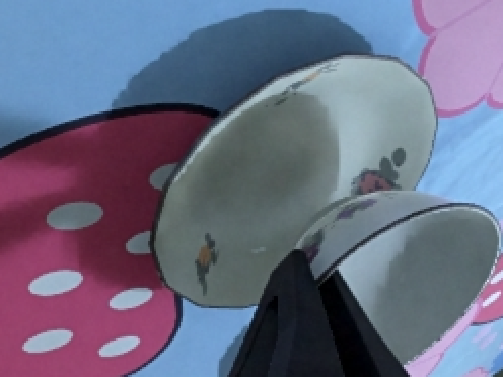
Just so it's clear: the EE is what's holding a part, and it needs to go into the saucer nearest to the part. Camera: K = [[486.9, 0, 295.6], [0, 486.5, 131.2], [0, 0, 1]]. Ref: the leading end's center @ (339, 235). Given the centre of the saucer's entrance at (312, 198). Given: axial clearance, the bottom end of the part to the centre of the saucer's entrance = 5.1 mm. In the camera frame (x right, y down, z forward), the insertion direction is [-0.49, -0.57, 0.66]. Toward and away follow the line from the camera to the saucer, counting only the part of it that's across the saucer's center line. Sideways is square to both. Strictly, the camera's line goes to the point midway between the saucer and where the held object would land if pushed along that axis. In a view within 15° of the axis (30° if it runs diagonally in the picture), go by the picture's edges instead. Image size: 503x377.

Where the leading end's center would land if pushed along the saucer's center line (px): (332, 226)
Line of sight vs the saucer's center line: 56 degrees
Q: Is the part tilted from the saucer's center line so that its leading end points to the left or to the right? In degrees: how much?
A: 1 degree right
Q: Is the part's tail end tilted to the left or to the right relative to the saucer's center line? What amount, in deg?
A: 1 degree left
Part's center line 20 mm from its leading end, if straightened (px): (370, 274)
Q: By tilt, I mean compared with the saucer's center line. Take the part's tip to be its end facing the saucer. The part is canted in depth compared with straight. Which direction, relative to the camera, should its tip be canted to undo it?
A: Toward the camera
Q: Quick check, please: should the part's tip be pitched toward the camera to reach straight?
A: Yes
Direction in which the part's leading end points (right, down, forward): [-0.44, -0.53, 0.73]
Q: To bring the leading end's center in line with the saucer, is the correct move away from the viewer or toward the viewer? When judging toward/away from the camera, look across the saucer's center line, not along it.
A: Toward
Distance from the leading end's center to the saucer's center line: 2.40 cm
